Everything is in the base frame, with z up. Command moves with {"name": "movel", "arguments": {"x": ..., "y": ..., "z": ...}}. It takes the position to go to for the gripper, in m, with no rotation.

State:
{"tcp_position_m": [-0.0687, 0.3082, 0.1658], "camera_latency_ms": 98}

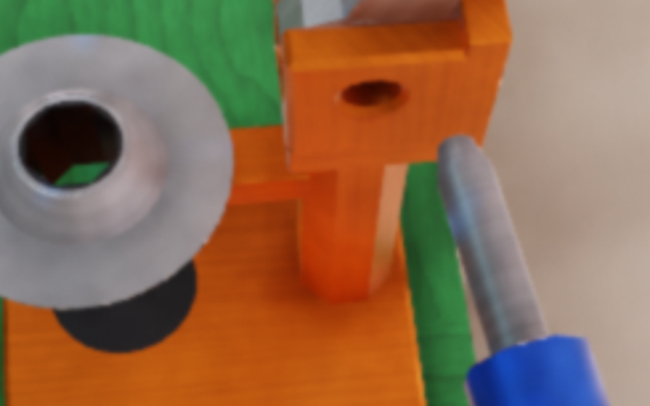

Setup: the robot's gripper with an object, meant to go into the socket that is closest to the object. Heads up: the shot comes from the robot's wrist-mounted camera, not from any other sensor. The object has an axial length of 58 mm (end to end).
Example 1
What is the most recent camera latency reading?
98 ms
